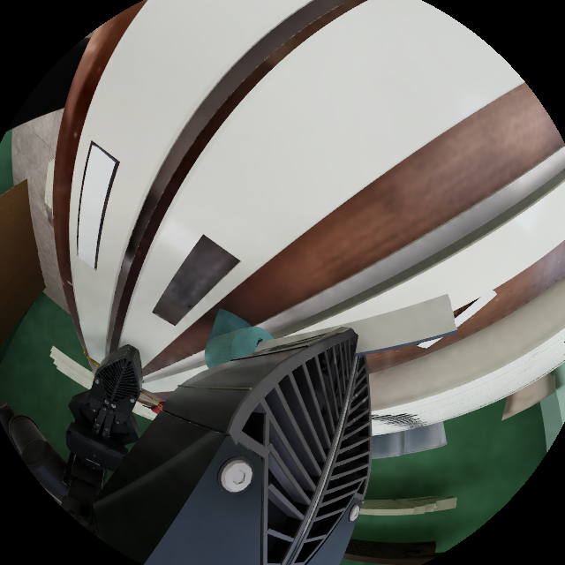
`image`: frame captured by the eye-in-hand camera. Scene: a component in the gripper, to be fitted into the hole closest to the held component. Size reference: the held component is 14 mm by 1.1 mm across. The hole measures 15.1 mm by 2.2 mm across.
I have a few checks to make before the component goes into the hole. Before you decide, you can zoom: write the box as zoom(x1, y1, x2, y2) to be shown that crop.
zoom(190, 290, 290, 390)
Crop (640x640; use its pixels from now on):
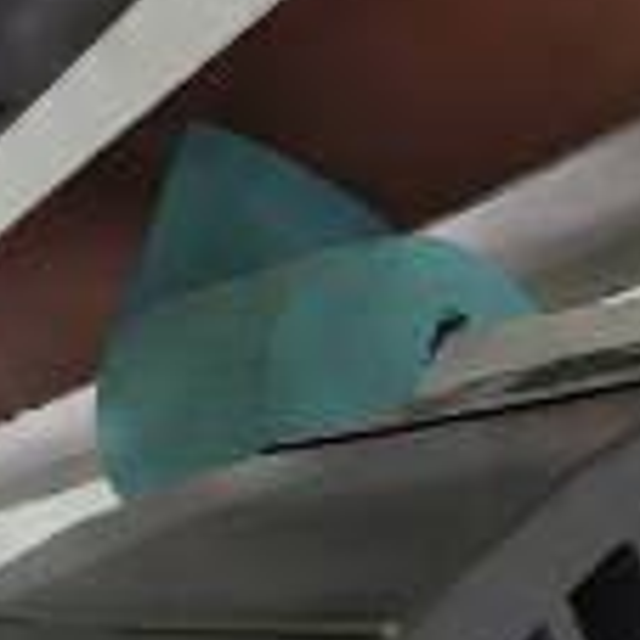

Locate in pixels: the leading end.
(403, 408)

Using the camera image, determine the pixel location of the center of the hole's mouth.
(427, 404)

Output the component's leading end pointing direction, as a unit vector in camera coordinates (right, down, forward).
[-0.72, 0.31, 0.63]

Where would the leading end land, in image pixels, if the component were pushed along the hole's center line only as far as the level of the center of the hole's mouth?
(366, 412)

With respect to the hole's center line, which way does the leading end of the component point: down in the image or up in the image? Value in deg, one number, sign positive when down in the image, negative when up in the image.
0

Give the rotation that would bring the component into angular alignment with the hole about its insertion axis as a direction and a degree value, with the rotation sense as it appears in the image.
anticlockwise 21 deg

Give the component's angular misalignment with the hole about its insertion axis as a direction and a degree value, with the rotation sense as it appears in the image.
clockwise 21 deg

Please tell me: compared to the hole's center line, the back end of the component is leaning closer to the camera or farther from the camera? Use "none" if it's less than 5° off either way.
Farther

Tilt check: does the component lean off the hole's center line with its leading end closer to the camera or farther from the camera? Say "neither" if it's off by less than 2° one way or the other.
Closer

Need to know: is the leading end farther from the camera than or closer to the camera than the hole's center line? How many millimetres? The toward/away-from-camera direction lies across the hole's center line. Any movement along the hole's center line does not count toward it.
Closer, 5.0 mm

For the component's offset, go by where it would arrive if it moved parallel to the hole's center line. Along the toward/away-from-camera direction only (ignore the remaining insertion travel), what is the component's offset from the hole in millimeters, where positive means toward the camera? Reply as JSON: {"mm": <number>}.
{"mm": 5.0}
